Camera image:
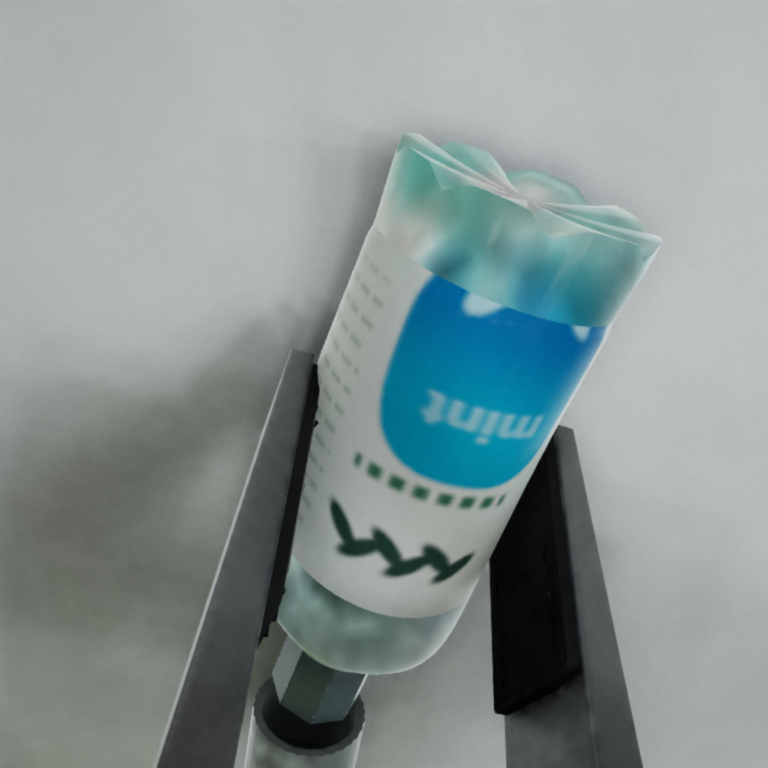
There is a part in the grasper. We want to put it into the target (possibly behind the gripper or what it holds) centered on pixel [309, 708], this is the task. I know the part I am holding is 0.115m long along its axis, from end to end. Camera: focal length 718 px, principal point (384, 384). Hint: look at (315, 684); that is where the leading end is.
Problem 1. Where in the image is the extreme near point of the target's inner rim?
(302, 748)
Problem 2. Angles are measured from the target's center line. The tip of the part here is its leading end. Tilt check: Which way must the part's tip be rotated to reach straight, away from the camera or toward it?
The tip must be rotated 5° toward the camera.
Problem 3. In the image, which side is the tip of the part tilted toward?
Left
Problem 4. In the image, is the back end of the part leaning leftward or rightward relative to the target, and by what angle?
Rightward, 9°
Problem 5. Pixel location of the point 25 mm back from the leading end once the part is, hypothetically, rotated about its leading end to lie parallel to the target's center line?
(331, 592)
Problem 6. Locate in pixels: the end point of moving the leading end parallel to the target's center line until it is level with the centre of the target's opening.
(311, 701)
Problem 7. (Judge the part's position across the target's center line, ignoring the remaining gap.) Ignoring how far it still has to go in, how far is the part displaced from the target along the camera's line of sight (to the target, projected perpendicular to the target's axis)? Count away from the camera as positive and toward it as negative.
+1.9 mm
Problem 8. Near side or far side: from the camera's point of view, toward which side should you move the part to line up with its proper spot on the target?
Near side
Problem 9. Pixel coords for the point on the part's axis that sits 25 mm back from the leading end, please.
(349, 605)
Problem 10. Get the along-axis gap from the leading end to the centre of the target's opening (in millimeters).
5.0 mm
